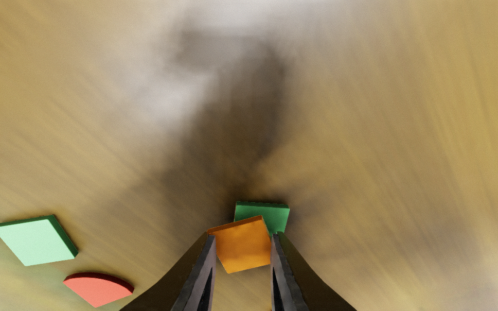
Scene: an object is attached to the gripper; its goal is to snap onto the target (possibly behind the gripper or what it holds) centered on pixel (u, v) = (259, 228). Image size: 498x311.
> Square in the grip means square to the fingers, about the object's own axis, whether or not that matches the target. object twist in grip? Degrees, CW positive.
-21°
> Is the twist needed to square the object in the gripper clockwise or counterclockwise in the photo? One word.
clockwise
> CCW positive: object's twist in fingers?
+21°
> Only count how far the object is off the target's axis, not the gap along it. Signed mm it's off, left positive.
7.8 mm
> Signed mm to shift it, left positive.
-7.8 mm
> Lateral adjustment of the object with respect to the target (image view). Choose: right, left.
Right
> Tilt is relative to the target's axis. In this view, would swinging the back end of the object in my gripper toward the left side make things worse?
Yes
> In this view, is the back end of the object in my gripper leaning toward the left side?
Yes
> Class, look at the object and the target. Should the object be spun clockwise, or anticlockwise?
clockwise
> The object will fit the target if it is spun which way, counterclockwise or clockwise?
clockwise
